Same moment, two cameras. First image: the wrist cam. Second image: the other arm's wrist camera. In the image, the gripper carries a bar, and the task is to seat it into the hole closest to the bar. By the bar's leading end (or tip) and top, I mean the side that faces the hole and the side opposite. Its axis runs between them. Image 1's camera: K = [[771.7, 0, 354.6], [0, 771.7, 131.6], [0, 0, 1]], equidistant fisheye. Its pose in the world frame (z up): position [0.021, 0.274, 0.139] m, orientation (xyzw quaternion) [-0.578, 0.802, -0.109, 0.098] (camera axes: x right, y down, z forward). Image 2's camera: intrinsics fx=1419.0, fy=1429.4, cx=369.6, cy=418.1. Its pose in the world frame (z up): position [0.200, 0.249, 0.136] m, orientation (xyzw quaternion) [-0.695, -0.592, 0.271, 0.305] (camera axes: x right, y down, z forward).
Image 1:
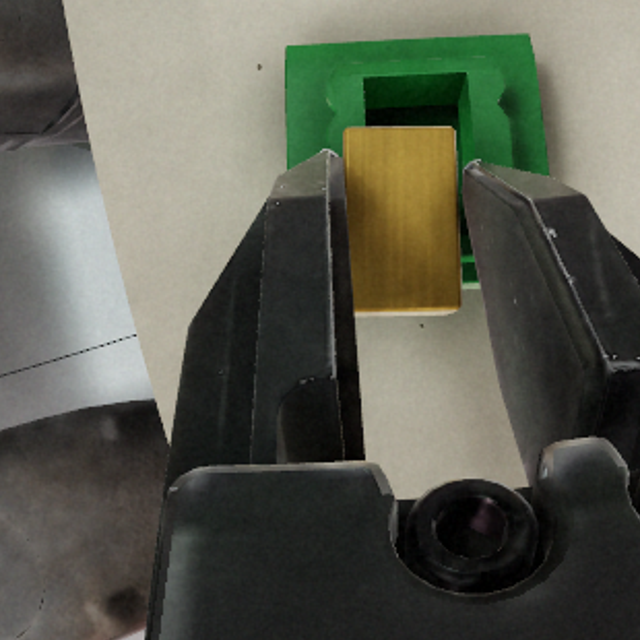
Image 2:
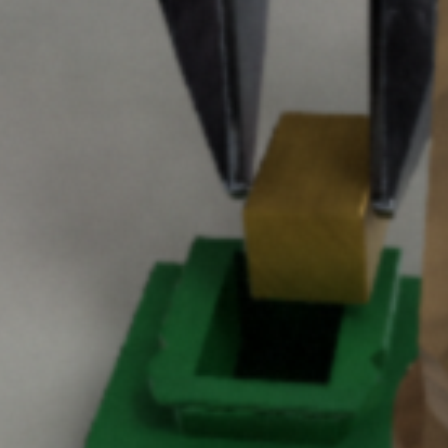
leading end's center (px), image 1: x=396, y=232
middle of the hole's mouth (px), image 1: x=421, y=154
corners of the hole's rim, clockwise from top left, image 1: x=361, y=76, x=467, y=71, x=483, y=235, x=370, y=242
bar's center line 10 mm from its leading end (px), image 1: x=400, y=221
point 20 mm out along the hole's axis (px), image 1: x=428, y=115
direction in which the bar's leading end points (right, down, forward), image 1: [0.00, 0.27, 0.96]
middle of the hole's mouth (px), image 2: x=277, y=314
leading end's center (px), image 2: x=326, y=249
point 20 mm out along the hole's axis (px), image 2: x=268, y=185
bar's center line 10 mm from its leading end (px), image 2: x=321, y=186
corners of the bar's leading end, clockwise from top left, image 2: x=287, y=196, x=395, y=201, x=368, y=308, x=249, y=301
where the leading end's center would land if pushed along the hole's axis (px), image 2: x=326, y=260
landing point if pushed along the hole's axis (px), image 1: x=396, y=234
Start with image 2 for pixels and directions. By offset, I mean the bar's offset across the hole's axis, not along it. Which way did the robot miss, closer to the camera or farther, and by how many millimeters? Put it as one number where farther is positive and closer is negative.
+12 mm
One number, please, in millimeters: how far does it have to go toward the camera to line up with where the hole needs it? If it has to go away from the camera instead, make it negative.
+12 mm
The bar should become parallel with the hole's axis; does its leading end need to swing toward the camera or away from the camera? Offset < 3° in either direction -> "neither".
neither
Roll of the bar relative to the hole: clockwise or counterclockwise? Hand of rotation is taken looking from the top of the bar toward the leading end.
clockwise
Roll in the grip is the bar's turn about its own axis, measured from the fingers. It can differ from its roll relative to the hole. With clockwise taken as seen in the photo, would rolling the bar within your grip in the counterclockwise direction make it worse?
No
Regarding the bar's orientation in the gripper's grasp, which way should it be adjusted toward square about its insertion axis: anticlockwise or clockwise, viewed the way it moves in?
Anticlockwise
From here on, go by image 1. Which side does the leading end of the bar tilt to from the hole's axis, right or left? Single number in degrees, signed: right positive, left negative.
-2
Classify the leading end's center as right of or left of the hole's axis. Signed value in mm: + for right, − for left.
-4
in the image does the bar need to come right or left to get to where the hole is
right
